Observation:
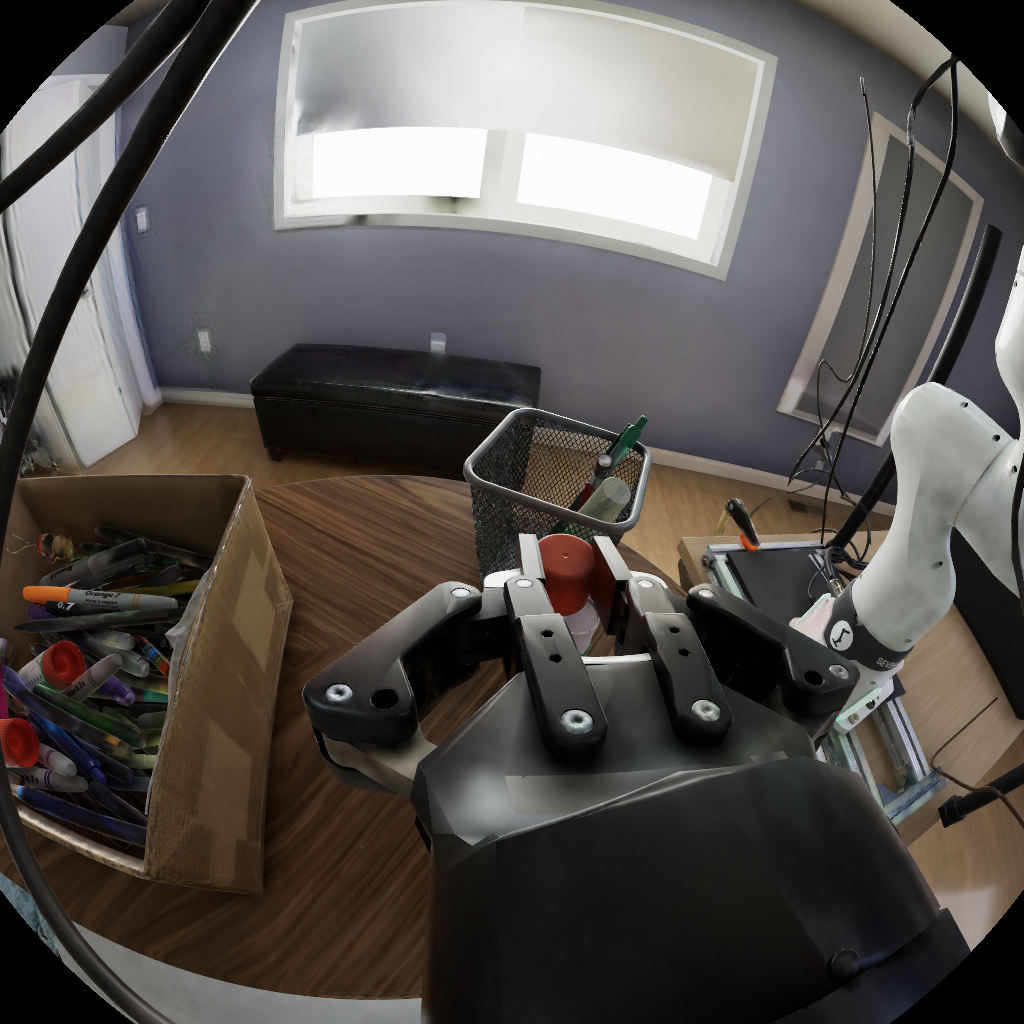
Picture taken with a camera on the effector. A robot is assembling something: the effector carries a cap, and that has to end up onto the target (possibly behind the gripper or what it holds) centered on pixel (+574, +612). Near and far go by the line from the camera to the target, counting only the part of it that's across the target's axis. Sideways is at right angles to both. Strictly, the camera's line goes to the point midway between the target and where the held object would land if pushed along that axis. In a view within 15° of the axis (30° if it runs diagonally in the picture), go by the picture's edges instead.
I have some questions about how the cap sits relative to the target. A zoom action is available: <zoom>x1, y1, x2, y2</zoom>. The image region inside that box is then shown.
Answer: <zoom>440, 520, 600, 680</zoom>
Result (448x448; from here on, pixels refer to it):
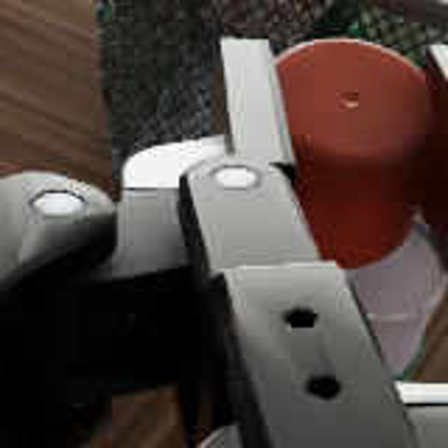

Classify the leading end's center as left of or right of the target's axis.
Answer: Left

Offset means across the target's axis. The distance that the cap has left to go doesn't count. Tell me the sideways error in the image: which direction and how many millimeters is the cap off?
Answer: Left, 10.2 mm

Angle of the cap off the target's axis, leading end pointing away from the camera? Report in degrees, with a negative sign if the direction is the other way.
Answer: 0

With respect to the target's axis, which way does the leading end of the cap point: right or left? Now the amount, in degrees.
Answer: 4° right

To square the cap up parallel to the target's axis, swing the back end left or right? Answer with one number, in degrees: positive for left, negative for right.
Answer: -4
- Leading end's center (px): [328, 200]
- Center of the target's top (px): [377, 257]
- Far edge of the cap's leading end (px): [352, 140]
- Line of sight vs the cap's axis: 41°
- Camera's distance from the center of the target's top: 19.3 cm
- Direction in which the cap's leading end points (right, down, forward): [-0.07, 0.77, 0.64]
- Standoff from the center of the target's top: 12.2 mm
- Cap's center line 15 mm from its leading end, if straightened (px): [350, 133]
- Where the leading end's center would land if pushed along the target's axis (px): [311, 247]
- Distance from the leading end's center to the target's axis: 10.6 mm
